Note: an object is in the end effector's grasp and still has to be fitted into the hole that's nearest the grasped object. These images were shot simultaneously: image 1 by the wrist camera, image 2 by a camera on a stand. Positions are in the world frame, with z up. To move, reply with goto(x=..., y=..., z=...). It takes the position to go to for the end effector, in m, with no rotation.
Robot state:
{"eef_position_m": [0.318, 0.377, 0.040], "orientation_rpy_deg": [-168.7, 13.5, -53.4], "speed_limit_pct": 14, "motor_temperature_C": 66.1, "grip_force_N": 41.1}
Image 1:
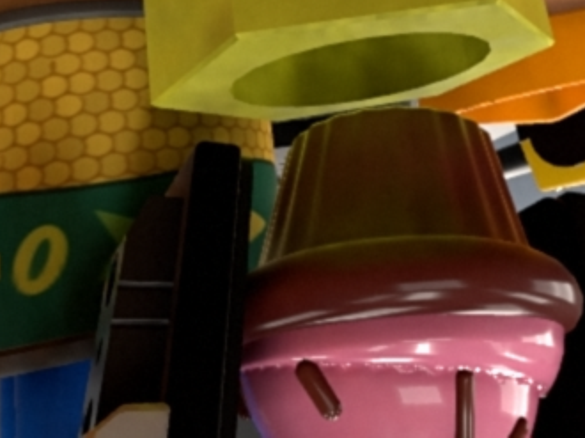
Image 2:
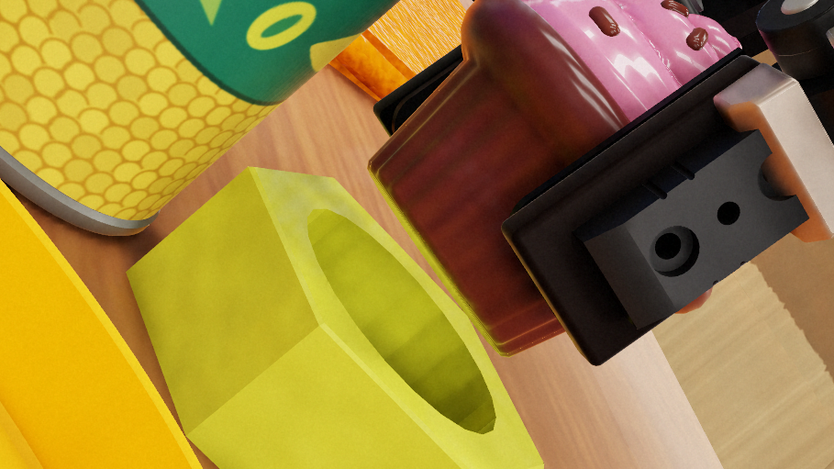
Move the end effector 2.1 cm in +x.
goto(x=0.339, y=0.377, z=0.040)
